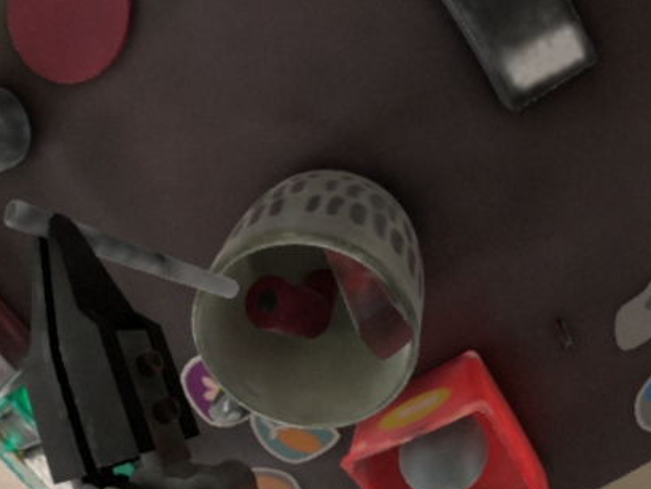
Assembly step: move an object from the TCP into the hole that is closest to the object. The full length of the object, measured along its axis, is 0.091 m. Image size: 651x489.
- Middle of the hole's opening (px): (267, 301)
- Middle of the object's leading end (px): (232, 289)
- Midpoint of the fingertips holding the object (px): (49, 210)
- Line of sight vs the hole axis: 32 deg
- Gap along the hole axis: 40.2 mm
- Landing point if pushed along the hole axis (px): (285, 307)
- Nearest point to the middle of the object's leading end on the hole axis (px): (212, 283)
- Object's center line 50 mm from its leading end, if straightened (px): (132, 255)
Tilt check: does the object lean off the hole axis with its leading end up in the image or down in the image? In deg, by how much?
0 deg
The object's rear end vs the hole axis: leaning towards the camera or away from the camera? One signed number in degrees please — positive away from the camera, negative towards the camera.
-1
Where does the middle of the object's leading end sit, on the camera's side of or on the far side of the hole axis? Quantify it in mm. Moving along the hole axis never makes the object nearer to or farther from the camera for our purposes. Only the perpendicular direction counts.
Camera's side, 9.6 mm
